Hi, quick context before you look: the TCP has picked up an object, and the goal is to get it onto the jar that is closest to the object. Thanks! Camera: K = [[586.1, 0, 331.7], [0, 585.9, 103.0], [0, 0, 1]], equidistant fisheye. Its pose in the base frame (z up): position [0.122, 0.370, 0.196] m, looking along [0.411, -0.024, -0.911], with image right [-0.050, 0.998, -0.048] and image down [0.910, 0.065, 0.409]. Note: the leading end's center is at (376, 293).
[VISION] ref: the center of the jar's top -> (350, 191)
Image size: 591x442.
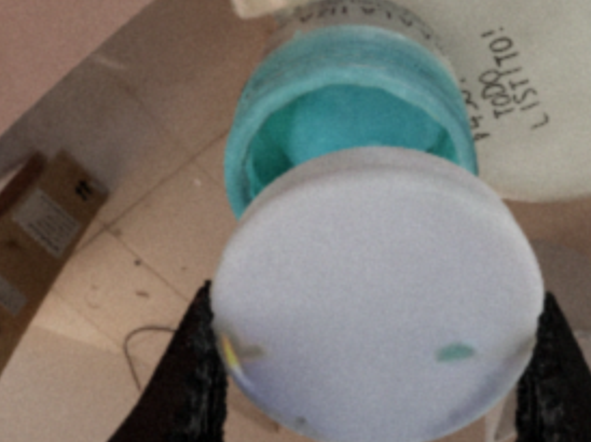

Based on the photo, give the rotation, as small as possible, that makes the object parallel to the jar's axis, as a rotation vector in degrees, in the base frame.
[-1, 13, 0]
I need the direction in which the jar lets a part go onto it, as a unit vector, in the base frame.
[0.00, 0.00, -1.00]
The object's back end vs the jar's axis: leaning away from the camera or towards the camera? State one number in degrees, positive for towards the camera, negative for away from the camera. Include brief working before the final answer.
If it were straight, the object would be seen about 43° from end-on
It's seen about 30° from end-on
Its back end leans 43 - 30 = 13° towards the camera, so its leading end points away from the camera
Final answer: 13
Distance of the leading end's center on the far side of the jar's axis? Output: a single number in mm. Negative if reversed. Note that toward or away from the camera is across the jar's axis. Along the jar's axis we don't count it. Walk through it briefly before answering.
Leading end at (376, 293), jar at (350, 191)
Gap along the axis ≈ 30.1 mm
Pushed straight on, it lands at (374, 216)
Its miss has a component of 24.6 px away from the camera
Scale that way ≈ 3.16 px/mm
Offset = 24.6 / 3.16 = 7.8 mm
Final answer: 7.8
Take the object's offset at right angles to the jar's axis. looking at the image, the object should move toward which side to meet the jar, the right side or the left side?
the left side
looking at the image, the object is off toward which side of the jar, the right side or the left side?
the right side
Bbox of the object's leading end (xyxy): [223, 145, 528, 408]
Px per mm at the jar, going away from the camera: 3.2
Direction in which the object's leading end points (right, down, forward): [0.06, -0.19, 0.98]
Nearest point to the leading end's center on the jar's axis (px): (347, 266)
